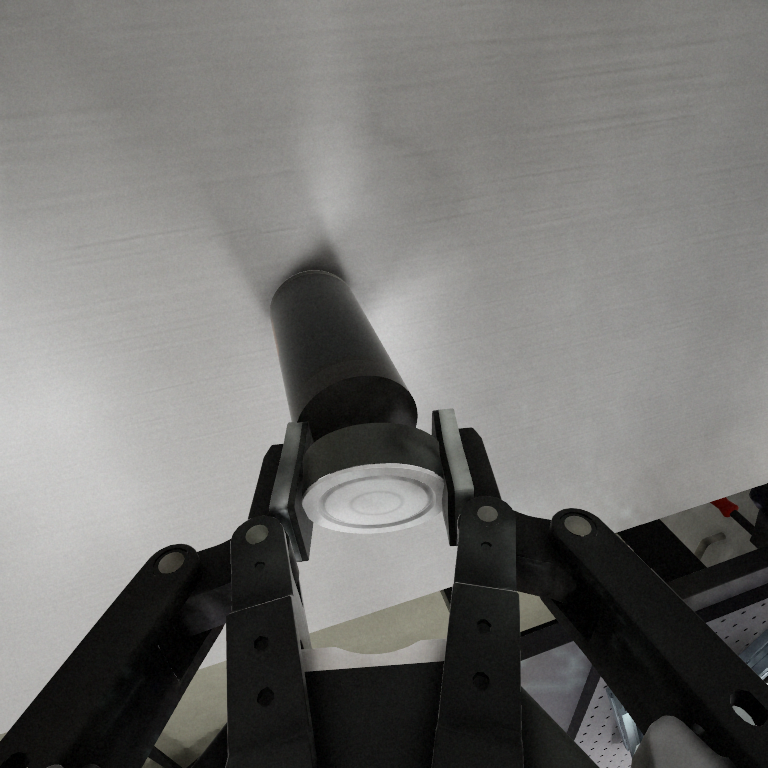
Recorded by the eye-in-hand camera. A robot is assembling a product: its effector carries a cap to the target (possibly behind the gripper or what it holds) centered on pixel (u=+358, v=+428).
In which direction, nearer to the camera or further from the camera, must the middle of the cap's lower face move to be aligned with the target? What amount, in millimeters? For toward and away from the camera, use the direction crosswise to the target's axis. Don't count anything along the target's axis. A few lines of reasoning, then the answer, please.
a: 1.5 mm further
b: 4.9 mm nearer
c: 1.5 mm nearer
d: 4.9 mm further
Leading end at (373, 462), target at (358, 428)
Gap along the axis ≈ 18.0 mm
Pushed straight on, it lands at (358, 424)
Its miss has a component of 3.6 px nearer to the camera
Scale that way ≈ 2.35 px/mm
Offset = 3.6 / 2.35 = 1.5 mm
So: a

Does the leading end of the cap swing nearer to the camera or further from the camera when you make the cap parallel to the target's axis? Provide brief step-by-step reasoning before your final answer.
If it were straight, the cap would be seen about 46° from end-on
It's seen about 60° from end-on
Its back end leans 60 - 46 = 14° further from the camera, so its leading end points nearer to the camera
So: Further

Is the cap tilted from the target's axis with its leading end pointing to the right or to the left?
Right
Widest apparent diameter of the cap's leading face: 140 px
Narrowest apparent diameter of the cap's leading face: 71 px
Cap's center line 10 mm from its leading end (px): (376, 494)
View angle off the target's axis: 41 degrees
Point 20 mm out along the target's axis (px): (374, 471)
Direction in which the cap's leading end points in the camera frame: [-0.08, -0.77, 0.63]
